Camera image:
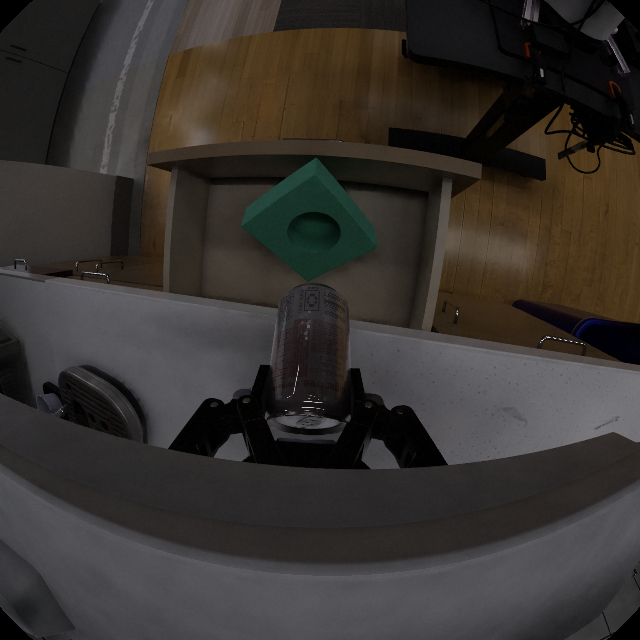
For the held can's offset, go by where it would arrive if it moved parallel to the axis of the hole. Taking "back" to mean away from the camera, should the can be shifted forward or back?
back
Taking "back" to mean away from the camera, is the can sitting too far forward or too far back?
too far forward
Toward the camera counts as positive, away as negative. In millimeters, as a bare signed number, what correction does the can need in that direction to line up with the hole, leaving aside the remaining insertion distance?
-15.1
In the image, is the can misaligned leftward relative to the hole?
No
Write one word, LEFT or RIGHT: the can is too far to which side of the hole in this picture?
RIGHT
